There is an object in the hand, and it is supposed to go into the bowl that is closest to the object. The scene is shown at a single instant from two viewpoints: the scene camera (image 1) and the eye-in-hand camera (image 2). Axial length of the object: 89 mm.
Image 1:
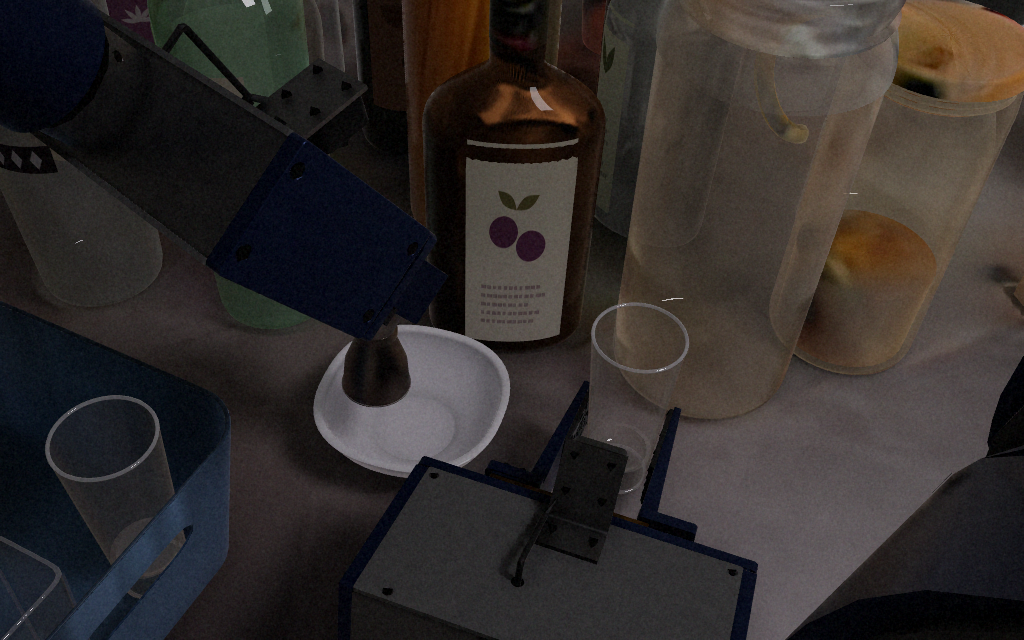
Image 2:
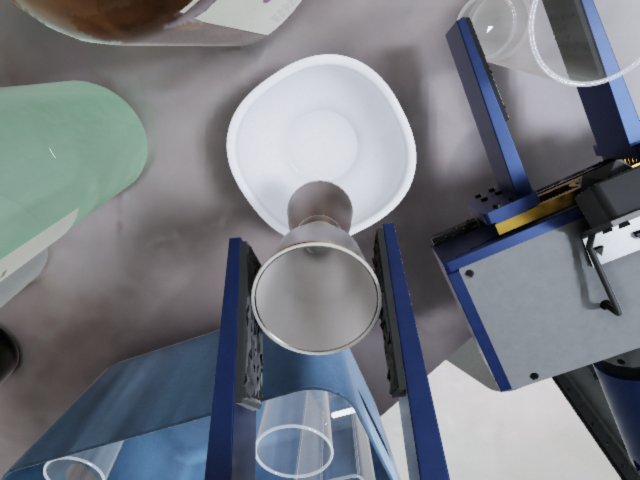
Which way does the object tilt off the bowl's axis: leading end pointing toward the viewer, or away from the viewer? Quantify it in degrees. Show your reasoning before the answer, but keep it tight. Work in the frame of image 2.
If it were straight, the object would be seen about 22° from end-on
It's seen about 19° from end-on
Its back end leans 22 - 19 = 3° toward the viewer, so its leading end points away from the viewer
Final answer: away, 3 degrees

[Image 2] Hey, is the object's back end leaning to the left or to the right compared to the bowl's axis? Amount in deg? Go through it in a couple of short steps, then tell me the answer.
Leading end at (320, 212)
50 mm back along its center line: (320, 252)
If it were straight, that would be at (318, 257)
The difference has a component of 1.4 px to the right
At about 2.41 px/mm, that's 1.4 / 2.41 = 0.6 mm
Its back end leans asin(0.6 / 50) = 1° that way, so its leading end points to the left
Final answer: right, 1 degree

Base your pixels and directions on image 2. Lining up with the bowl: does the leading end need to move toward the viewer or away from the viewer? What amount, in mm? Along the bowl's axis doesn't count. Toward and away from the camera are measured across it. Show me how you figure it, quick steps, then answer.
Image 2: leading end at (320, 212), bowl at (321, 159)
Image 1: leading end at (376, 382), bowl at (413, 392)
Let g be the gap along the axis, d the offset away from image 2's camera, and s the offset to the right in image 2
s ≈ 0.3 mm
In image 2 it looks 27.6 mm out along the axis: 0.25 g + 0.97 d = 27.6
In image 1 it looks 6.2 mm out along the axis: 0.66 g - 0.43 d - 0.62 s = 6.2
Solving: g = 24.2 mm, d = 22.2 mm
Final answer: toward, 22.2 mm
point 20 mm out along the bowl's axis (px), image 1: (411, 367)
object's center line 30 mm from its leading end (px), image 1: (375, 340)
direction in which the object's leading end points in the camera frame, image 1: [-0.08, 0.72, 0.69]
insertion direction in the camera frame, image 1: [-0.04, 0.71, 0.70]
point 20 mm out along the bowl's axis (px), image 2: (321, 169)
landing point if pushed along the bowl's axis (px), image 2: (320, 196)
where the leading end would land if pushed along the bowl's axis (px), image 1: (379, 412)

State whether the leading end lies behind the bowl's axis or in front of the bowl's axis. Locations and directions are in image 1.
in front
